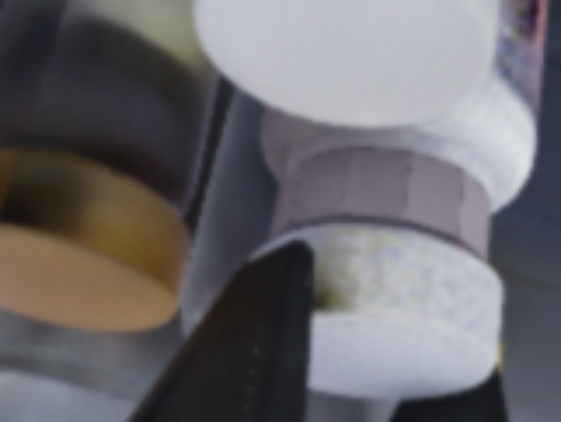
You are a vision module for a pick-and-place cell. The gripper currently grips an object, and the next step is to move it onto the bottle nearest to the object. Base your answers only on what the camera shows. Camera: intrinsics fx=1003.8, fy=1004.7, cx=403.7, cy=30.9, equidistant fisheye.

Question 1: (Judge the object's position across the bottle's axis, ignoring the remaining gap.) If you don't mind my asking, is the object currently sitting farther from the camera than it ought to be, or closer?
farther
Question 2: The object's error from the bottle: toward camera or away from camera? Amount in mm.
Away from camera, 2 mm.
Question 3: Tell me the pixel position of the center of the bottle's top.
x=378, y=263
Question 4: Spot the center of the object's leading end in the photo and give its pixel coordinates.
x=377, y=275
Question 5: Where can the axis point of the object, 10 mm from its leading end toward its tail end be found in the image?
x=370, y=339
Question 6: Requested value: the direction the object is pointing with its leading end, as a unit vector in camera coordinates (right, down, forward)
[0.10, -0.79, 0.60]
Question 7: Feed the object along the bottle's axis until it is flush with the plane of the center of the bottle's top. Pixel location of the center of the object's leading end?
x=378, y=268
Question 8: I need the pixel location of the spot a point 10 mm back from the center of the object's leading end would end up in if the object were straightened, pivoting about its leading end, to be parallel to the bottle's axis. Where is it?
x=369, y=339
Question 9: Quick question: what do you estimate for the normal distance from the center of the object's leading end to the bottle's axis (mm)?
2 mm
